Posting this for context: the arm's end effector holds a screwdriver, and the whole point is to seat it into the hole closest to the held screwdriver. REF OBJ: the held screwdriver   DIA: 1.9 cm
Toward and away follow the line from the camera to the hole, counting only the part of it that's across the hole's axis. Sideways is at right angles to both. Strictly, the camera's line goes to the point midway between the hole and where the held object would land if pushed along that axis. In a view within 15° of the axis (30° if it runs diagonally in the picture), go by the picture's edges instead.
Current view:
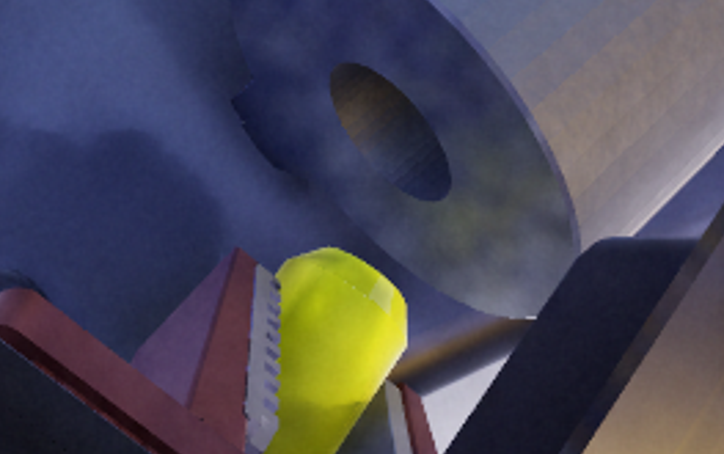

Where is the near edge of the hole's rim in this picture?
(415, 106)
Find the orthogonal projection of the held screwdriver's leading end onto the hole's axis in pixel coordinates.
(332, 180)
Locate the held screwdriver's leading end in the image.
(363, 278)
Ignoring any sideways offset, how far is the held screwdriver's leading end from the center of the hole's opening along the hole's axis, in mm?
10 mm
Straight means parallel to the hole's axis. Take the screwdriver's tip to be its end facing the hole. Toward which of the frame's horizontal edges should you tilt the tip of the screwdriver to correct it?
Toward the bottom edge
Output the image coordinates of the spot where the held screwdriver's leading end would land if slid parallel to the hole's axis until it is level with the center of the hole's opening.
(414, 232)
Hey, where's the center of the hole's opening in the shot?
(388, 133)
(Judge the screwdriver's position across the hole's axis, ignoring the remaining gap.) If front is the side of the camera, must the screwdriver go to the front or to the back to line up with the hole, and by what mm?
To the front, 14 mm.
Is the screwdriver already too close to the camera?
No
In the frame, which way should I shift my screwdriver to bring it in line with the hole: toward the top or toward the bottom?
top
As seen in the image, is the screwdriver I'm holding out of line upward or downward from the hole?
downward
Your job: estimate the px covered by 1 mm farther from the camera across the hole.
3.4
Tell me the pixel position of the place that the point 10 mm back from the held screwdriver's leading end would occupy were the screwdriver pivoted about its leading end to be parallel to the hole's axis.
(306, 328)
